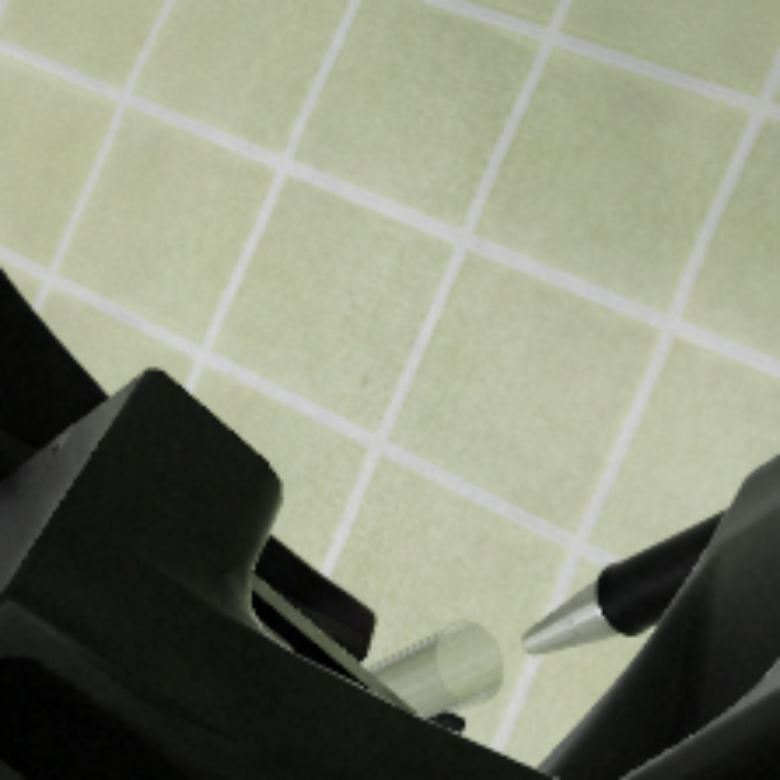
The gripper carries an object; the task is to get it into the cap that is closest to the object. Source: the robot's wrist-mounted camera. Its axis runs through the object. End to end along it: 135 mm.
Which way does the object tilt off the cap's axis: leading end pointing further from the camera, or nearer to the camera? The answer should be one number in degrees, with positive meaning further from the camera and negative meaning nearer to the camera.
-5

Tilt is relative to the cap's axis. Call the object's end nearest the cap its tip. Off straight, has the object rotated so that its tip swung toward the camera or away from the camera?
Toward the camera

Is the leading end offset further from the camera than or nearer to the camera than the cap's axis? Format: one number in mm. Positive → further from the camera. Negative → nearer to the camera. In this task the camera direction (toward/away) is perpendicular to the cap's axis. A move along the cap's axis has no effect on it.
8.0
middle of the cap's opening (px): (469, 662)
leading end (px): (530, 643)
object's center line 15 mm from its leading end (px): (620, 601)
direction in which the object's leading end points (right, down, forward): [-0.74, 0.43, 0.52]
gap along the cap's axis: 1.5 mm
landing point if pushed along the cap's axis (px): (522, 647)
